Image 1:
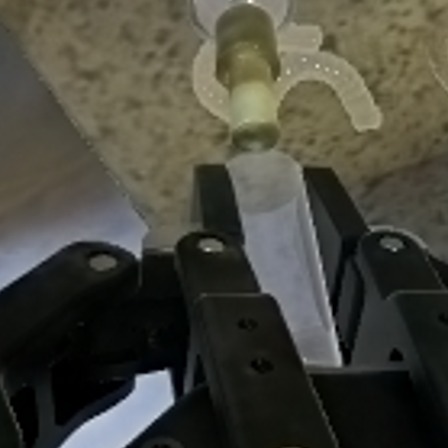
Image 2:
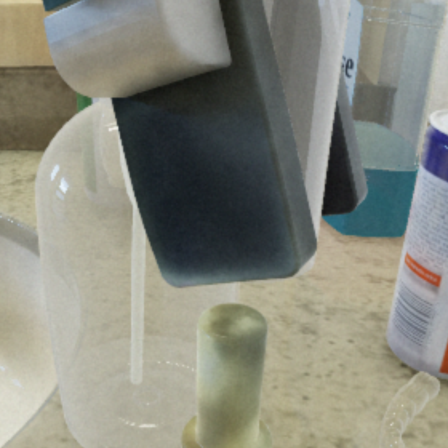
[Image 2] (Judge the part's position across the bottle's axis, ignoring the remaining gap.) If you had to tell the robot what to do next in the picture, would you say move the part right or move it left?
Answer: I'd say move it left.

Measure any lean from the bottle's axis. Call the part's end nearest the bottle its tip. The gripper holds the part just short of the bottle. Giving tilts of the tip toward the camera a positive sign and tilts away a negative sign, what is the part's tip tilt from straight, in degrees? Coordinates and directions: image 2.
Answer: +4°

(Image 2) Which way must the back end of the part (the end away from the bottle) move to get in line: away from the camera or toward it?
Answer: Toward it
